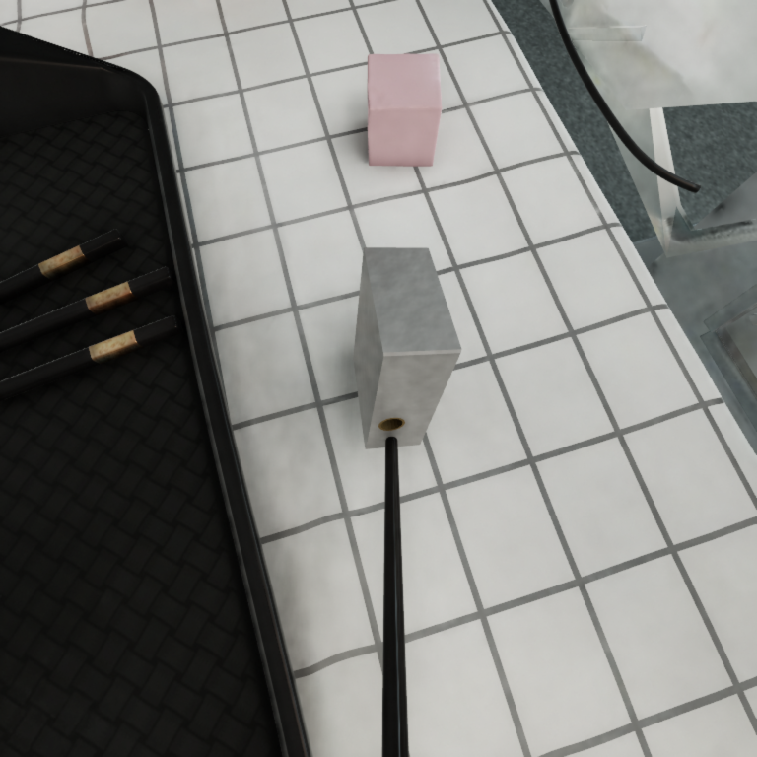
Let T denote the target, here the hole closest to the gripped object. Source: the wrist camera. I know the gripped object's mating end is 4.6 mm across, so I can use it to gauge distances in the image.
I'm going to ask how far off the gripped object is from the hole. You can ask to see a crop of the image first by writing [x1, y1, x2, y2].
[350, 410, 470, 530]
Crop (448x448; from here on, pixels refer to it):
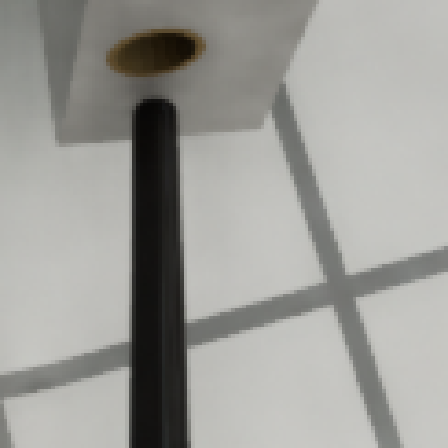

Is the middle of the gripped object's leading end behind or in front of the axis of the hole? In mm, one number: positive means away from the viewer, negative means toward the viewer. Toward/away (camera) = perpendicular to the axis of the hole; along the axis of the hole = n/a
9.2

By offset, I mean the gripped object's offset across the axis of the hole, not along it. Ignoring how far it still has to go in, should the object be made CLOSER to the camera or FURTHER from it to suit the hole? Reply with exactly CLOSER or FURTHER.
CLOSER

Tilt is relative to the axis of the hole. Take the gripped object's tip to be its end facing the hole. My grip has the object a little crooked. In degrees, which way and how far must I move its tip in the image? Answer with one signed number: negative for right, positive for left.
8°

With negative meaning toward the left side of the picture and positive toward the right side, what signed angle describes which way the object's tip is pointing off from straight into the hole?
+8°

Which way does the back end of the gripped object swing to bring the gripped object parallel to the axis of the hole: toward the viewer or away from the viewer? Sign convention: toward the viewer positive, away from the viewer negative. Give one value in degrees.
-5

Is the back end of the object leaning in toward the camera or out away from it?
toward
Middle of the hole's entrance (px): [155, 53]
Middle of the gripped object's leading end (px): [155, 105]
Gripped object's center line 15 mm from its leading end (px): [157, 263]
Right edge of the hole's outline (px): [196, 46]
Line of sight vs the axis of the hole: 63°
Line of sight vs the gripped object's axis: 60°
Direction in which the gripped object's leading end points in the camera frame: [0.01, -0.79, 0.62]

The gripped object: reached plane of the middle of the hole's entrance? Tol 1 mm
Yes
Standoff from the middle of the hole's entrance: 0.4 mm
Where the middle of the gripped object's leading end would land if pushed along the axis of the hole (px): [154, 101]
